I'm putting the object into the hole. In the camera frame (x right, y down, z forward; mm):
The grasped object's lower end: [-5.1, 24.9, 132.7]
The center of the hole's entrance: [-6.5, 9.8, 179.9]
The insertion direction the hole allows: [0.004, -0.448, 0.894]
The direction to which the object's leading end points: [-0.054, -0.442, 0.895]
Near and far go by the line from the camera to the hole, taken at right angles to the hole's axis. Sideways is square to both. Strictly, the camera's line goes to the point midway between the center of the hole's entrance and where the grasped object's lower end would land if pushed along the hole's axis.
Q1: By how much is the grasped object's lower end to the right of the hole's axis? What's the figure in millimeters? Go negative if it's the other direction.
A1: 1
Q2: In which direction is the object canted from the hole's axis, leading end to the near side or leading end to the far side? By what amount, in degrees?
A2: far side, 1°
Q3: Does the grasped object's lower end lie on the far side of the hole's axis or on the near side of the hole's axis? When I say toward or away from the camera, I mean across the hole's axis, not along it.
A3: near side
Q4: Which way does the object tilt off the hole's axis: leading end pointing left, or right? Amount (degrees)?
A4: left, 3°
